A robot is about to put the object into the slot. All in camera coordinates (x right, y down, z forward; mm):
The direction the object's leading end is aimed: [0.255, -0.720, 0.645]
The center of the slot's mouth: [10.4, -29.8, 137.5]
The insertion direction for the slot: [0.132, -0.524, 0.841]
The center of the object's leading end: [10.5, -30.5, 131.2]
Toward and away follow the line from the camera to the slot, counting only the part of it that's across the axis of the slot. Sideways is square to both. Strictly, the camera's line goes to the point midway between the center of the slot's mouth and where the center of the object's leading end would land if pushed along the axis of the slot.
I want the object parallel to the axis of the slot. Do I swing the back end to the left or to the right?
right

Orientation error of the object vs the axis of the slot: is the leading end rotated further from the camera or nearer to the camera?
nearer

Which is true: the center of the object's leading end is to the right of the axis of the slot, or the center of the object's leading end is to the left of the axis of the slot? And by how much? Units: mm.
0 mm

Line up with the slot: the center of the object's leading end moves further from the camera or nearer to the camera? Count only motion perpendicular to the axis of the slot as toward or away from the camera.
further
